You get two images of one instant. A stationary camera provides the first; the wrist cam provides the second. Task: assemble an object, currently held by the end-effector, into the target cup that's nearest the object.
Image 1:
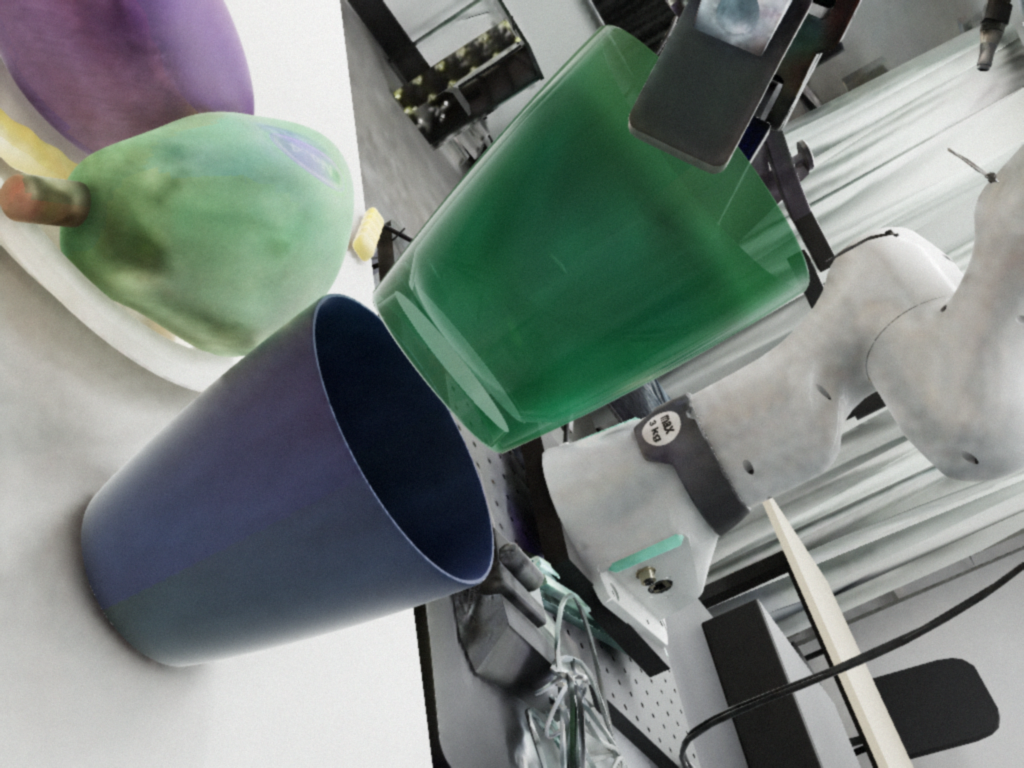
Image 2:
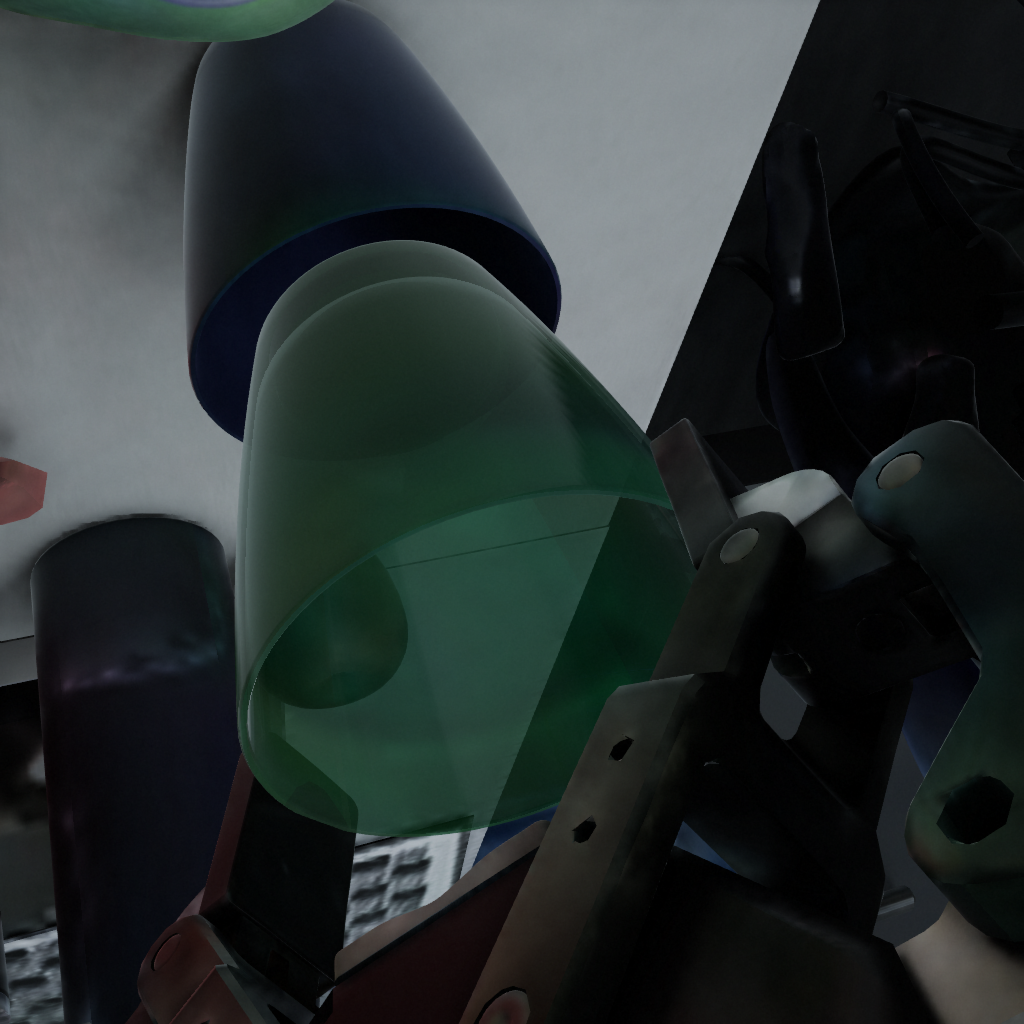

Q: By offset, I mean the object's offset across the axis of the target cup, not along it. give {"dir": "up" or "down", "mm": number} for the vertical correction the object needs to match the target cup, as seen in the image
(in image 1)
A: {"dir": "down", "mm": 10.0}
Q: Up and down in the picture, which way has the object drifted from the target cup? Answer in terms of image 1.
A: Up
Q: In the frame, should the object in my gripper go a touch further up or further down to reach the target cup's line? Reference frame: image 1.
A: down
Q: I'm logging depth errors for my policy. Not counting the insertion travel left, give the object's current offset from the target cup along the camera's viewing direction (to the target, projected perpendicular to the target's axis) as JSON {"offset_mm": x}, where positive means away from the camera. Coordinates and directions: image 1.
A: {"offset_mm": 7.1}
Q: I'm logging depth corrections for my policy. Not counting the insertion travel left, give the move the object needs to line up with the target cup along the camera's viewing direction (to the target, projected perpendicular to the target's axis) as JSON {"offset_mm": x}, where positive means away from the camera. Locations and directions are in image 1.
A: {"offset_mm": -7.1}
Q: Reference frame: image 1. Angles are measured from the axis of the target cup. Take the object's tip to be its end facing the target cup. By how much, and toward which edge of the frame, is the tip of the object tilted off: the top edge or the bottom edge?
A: 10° toward the bottom edge
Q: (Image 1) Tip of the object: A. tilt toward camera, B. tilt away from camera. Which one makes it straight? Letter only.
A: B
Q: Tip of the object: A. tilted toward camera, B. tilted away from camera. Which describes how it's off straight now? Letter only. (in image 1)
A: A
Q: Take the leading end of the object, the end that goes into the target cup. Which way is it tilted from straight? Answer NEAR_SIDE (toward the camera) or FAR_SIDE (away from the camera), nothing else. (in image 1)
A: NEAR_SIDE
